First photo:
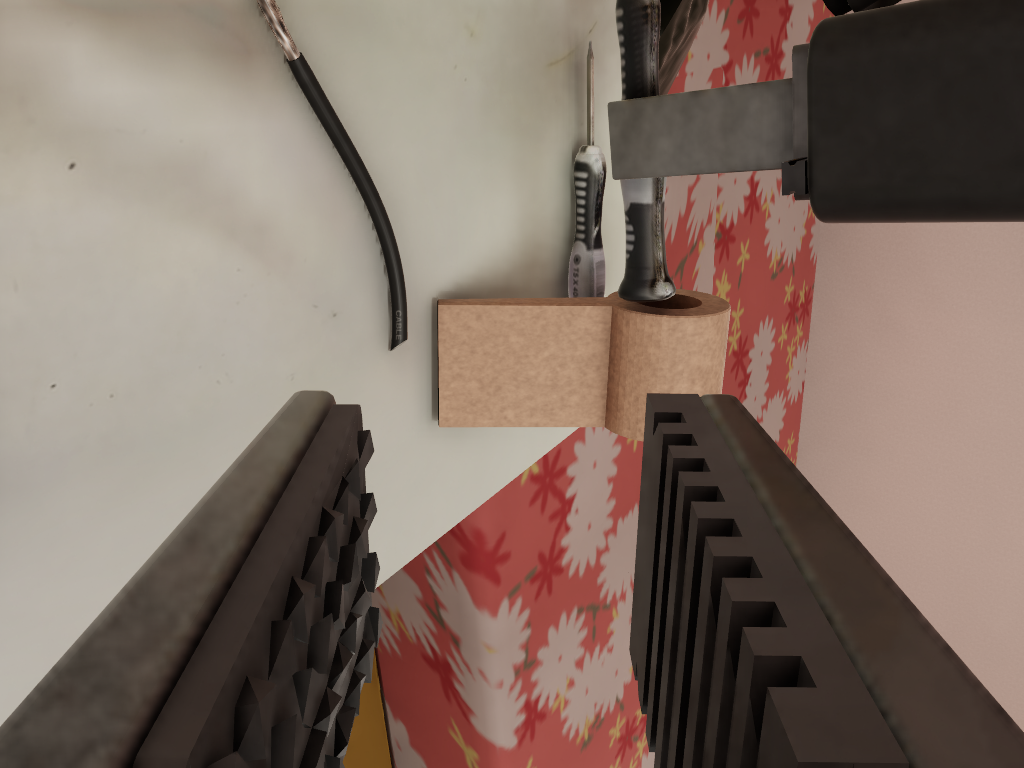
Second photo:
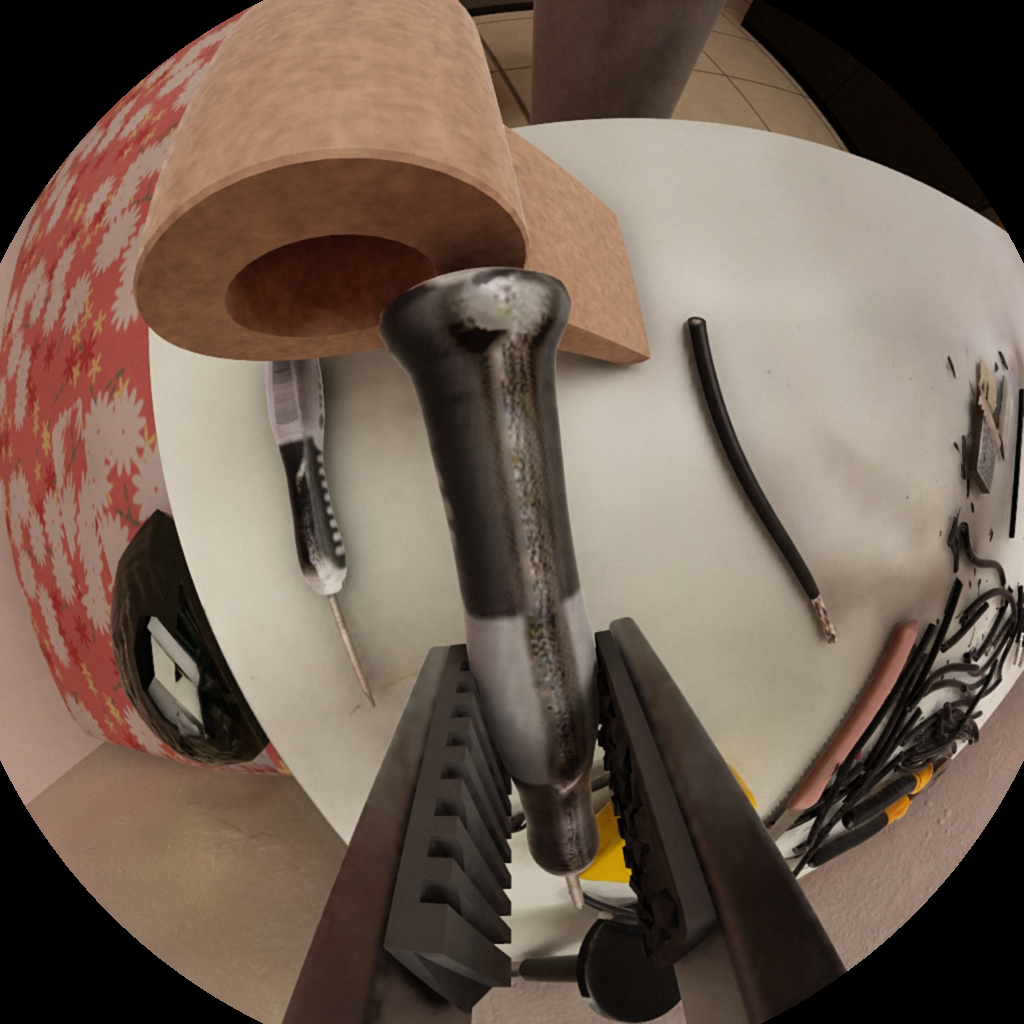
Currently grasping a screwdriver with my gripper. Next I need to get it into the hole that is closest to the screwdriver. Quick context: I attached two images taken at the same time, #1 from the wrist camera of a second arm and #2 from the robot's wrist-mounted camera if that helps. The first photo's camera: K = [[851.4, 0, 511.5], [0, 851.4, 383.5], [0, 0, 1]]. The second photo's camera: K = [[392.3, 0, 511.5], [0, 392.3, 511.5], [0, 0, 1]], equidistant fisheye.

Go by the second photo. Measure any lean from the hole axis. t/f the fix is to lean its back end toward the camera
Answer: true
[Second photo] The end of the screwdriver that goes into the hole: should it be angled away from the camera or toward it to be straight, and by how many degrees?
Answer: Away from the camera, 6°
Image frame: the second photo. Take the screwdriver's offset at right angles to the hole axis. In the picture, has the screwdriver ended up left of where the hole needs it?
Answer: No
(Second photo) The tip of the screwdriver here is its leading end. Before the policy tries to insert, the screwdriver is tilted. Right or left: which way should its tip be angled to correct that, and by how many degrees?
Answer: Right, 3 degrees
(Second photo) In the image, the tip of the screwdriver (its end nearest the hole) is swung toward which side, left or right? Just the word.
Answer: left
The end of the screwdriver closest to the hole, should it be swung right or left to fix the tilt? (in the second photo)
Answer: It should be swung right.
